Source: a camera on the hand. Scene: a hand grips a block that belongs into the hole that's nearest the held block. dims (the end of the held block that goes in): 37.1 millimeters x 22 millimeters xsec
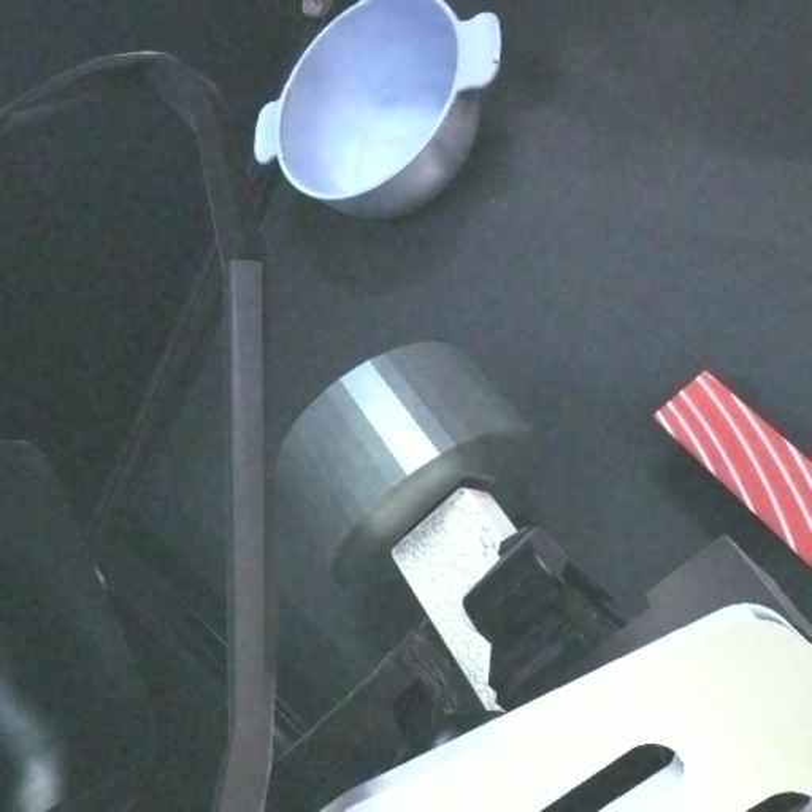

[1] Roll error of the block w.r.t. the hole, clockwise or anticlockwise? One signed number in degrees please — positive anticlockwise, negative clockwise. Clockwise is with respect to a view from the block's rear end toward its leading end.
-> -1.3

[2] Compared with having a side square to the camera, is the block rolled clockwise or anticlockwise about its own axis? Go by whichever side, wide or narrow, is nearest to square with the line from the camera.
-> Anticlockwise

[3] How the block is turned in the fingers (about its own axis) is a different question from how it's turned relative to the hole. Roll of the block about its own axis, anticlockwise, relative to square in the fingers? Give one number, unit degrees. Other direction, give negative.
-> -3.6

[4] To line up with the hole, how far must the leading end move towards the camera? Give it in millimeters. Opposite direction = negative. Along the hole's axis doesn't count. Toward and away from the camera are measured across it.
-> -5.9

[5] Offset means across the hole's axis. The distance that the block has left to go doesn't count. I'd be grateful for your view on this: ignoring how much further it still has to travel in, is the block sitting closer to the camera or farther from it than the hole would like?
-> closer

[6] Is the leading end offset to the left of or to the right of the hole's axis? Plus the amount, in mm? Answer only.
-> 2.2 mm left

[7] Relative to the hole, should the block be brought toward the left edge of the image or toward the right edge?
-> It should be brought toward the right edge.
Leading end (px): (438, 519)
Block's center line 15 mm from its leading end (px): (461, 553)
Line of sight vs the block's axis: 71.6°
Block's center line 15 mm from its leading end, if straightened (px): (462, 553)
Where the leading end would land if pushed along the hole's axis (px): (433, 513)
